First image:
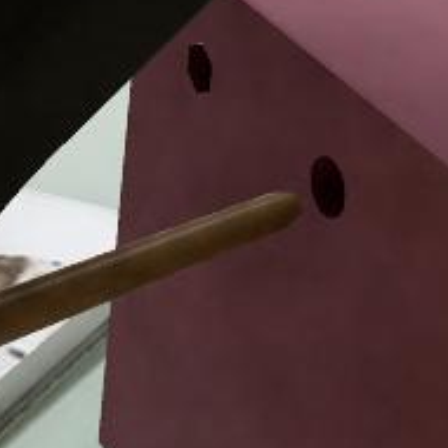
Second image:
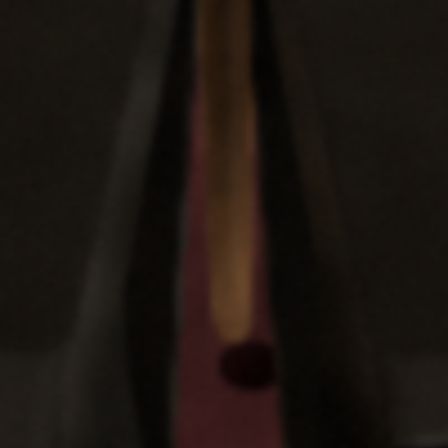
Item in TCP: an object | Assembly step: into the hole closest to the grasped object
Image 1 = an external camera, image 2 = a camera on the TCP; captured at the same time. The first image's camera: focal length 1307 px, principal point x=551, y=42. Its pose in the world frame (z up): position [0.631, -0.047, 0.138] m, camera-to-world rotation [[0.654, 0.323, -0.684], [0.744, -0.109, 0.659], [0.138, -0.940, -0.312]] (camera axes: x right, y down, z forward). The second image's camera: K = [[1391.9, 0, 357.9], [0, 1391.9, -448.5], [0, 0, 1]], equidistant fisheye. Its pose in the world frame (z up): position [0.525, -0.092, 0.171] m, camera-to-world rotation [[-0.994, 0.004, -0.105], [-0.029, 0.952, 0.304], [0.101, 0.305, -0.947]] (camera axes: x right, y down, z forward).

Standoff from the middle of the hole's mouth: 5 mm
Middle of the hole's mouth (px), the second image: x=251, y=365
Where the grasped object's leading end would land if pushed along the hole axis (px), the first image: x=336, y=195
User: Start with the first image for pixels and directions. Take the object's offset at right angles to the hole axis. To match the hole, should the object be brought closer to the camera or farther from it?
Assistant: Farther
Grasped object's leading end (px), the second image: x=233, y=334
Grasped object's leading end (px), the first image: x=294, y=204
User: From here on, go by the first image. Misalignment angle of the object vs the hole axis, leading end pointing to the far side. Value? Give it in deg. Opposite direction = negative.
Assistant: -6
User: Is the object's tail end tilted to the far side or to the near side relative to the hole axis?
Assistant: Far side
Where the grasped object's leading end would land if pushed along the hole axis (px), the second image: x=234, y=364
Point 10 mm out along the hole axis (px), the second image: x=249, y=305
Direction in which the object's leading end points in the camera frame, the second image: [-0.02, 0.99, 0.13]
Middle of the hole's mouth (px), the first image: x=327, y=187
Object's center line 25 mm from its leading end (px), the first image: x=59, y=295
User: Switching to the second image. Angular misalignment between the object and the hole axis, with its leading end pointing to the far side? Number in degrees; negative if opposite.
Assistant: -10
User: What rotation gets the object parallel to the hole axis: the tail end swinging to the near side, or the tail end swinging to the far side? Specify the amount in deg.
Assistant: Near side, 10°
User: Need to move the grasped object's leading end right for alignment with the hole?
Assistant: Yes
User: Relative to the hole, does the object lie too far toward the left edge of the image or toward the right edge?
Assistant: It lies too far toward the left edge.
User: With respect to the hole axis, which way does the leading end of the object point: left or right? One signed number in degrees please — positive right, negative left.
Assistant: -1
